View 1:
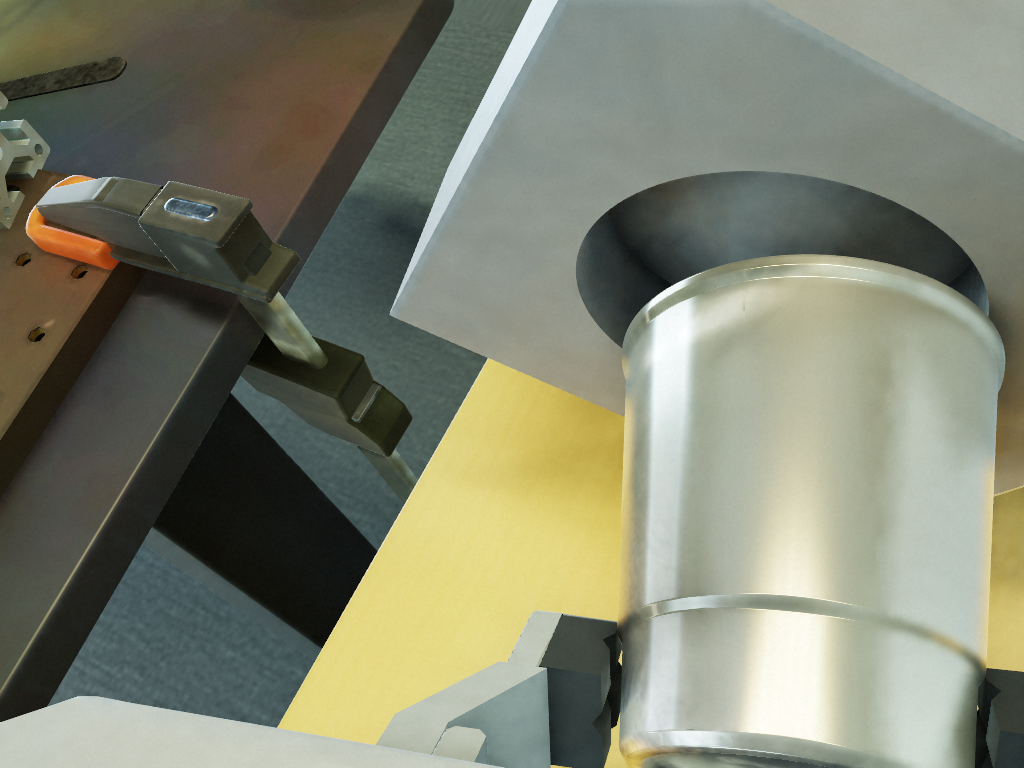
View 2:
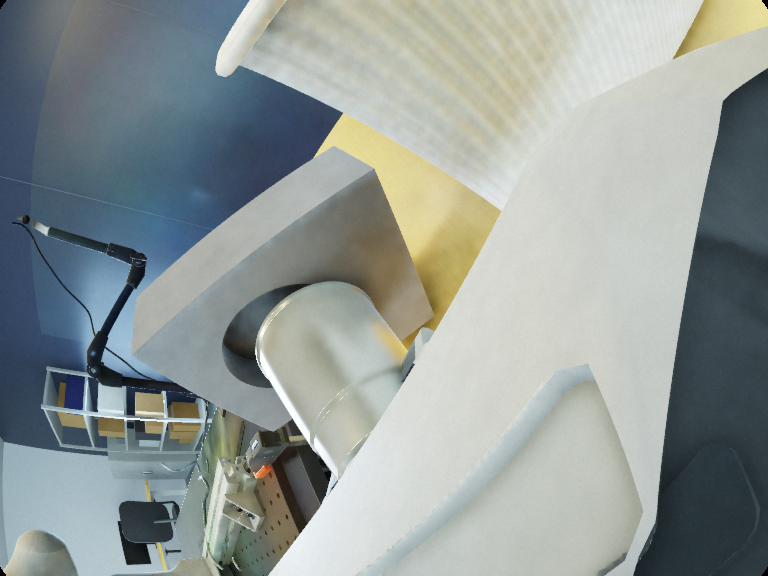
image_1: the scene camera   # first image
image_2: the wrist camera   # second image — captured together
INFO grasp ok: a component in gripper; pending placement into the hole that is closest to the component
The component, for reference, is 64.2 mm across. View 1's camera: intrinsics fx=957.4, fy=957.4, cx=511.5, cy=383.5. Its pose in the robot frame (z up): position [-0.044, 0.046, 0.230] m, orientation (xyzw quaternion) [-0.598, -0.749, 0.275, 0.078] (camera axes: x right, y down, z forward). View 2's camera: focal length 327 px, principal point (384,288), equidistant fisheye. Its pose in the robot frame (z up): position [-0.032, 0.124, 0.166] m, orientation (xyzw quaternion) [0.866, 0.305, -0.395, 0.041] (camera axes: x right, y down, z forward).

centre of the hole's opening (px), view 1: (768,308)
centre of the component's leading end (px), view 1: (802,367)
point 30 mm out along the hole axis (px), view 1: (739,463)
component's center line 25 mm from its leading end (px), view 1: (797,494)
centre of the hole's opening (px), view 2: (290,342)
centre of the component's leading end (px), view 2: (318,339)
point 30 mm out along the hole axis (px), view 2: (313,388)
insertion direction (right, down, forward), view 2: [-0.50, -0.56, 0.66]
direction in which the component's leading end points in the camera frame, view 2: [-0.53, -0.47, 0.71]
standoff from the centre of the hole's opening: 4 mm
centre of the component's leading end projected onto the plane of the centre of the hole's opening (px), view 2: (316,334)
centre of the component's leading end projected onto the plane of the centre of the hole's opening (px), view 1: (805,348)
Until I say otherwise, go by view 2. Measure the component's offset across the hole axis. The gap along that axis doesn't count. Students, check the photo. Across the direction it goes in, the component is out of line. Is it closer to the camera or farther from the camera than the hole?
Farther
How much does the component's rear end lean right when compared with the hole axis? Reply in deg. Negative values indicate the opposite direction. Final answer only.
+3
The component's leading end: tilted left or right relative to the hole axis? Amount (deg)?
3° left
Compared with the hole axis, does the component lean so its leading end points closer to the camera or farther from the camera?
farther
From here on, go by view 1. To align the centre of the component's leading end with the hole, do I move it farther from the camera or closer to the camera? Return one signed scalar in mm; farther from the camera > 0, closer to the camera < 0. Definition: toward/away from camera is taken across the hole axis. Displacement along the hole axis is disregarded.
-11
